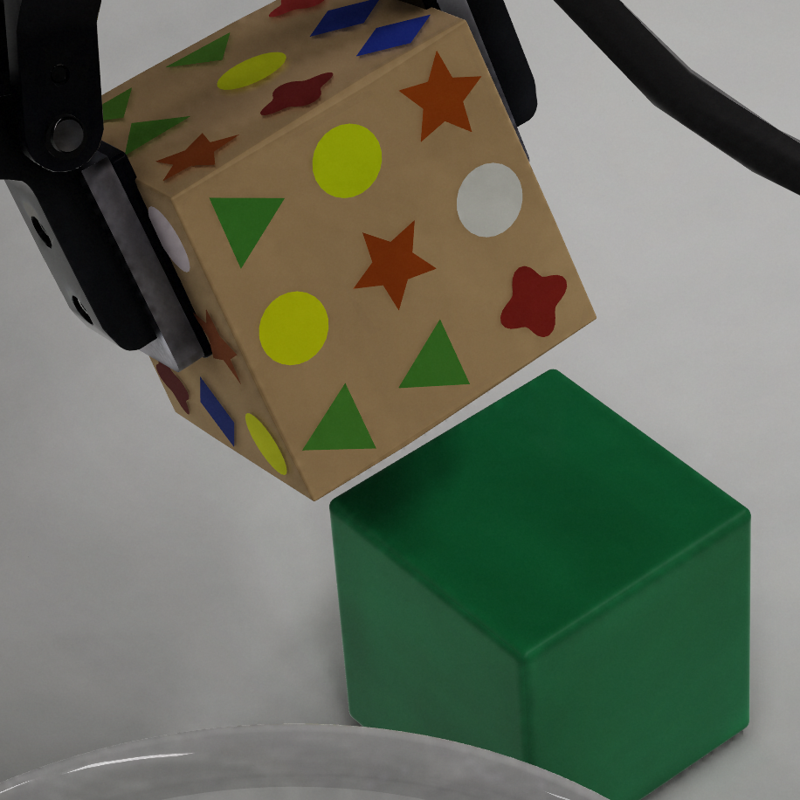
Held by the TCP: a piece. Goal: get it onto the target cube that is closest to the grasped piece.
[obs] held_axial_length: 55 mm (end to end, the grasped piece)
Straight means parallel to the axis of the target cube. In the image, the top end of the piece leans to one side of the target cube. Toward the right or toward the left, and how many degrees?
Toward the left, 18°
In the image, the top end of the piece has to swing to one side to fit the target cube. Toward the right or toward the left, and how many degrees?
Toward the right, 18°
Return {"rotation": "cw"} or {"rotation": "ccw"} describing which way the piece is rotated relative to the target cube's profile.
{"rotation": "cw"}
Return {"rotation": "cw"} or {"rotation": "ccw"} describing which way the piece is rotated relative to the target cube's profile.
{"rotation": "cw"}
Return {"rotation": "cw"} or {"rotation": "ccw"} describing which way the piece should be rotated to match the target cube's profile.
{"rotation": "ccw"}
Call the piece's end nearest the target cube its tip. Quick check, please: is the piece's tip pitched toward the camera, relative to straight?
Yes
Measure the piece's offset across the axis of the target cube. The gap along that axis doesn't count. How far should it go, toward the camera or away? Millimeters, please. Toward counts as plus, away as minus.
+10.5 mm
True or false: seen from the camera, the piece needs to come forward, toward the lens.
True
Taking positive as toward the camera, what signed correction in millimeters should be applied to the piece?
+10.5 mm
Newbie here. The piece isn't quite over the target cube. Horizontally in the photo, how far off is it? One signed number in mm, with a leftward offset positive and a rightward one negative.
+22.8 mm
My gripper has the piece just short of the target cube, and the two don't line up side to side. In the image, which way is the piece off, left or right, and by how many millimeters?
Left, 22.8 mm
